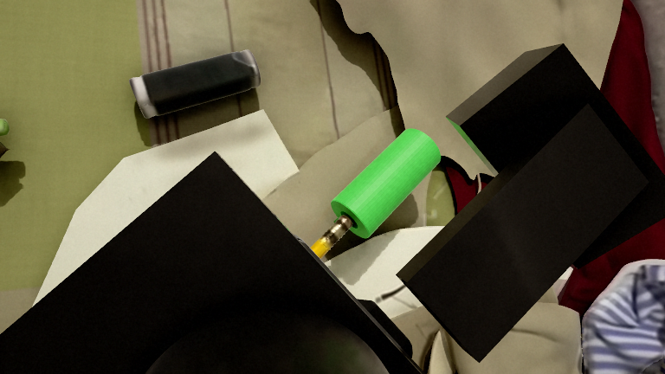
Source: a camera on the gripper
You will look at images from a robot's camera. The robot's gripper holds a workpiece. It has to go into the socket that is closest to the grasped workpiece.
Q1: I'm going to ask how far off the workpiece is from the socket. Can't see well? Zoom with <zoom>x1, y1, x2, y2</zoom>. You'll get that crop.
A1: <zoom>290, 160, 390, 260</zoom>
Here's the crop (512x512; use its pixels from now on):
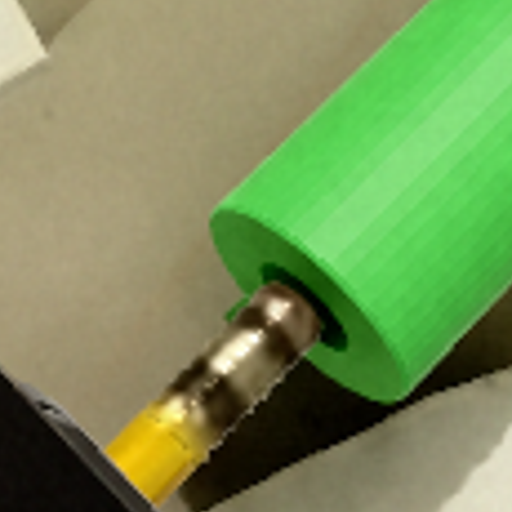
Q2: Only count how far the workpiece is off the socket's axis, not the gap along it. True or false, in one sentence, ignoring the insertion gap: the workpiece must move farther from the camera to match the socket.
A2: True, it must move farther from the camera.
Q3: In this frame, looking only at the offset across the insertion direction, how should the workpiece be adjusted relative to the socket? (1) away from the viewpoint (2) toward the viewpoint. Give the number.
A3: 1
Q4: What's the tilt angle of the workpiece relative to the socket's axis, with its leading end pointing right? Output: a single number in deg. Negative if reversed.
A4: -1
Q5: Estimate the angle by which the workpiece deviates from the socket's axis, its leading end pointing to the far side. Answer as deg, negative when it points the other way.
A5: +2
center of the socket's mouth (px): (303, 307)
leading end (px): (296, 307)
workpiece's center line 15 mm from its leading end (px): (195, 411)
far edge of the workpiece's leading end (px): (287, 316)
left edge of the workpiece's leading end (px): (268, 280)
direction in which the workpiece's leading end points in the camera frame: [0.67, -0.65, 0.35]
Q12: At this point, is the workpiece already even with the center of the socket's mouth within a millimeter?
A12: no
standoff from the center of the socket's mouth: 2.7 mm
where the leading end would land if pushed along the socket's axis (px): (314, 289)
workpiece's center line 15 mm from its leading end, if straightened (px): (193, 410)
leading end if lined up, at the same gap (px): (286, 325)
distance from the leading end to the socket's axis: 7.0 mm
